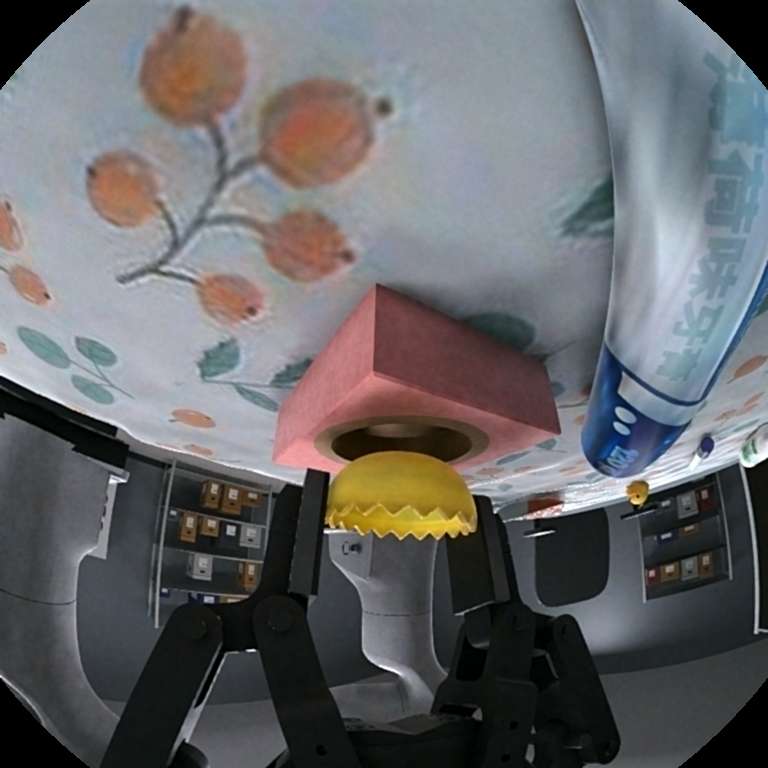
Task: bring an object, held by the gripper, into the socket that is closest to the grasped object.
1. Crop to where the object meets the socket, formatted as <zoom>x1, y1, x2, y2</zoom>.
<zoom>310, 330, 560, 580</zoom>
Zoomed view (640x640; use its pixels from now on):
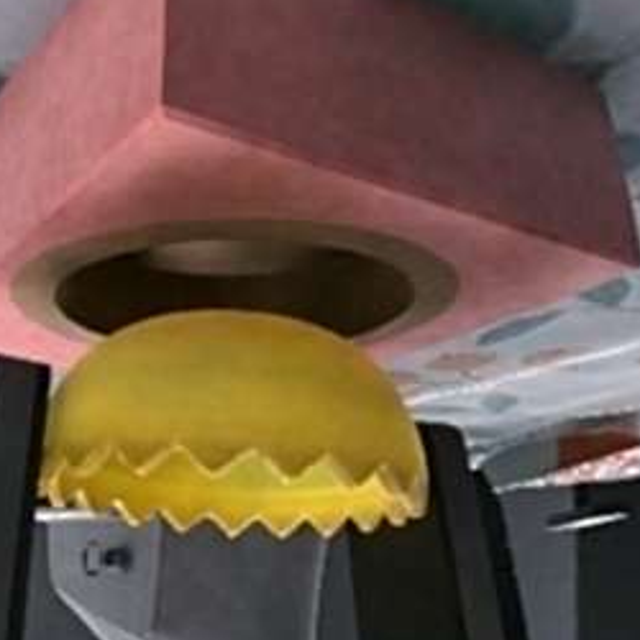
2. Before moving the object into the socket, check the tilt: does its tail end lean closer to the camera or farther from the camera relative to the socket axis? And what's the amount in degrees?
Closer, 4°
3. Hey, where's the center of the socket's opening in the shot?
(234, 308)
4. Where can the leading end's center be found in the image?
(235, 343)
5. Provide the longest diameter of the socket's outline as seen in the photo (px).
360 px
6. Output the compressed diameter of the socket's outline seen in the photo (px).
113 px
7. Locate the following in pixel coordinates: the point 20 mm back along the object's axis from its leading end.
(225, 499)
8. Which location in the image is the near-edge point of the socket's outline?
(234, 239)
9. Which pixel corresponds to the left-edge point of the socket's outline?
(57, 308)
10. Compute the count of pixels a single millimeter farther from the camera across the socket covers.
2.4
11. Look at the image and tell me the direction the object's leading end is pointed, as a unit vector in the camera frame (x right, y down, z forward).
[0.08, -0.83, 0.55]
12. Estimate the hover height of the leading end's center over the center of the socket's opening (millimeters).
5 mm
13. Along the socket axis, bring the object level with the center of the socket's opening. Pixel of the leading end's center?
(235, 307)
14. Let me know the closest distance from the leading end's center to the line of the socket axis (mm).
0 mm
